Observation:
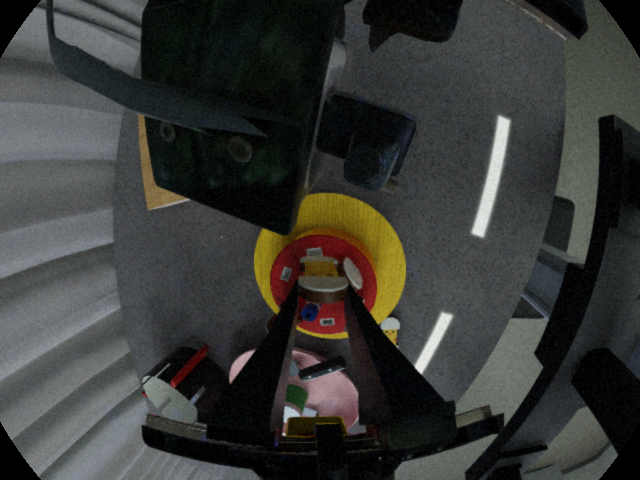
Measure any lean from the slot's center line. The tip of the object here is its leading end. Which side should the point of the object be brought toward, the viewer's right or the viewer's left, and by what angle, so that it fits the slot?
The viewer's right, 15.0°
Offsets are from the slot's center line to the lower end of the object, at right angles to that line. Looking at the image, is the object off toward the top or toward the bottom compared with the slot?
It's off toward the top of the image.
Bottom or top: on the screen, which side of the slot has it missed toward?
top
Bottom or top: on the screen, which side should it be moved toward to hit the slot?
bottom
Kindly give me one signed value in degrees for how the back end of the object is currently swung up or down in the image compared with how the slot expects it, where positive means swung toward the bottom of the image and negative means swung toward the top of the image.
-3.3°
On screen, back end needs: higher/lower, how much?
Lower, 3.3°
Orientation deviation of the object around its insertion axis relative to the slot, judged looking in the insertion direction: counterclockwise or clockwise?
clockwise
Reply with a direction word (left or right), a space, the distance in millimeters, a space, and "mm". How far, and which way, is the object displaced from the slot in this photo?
right 7.5 mm
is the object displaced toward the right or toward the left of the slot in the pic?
toward the right
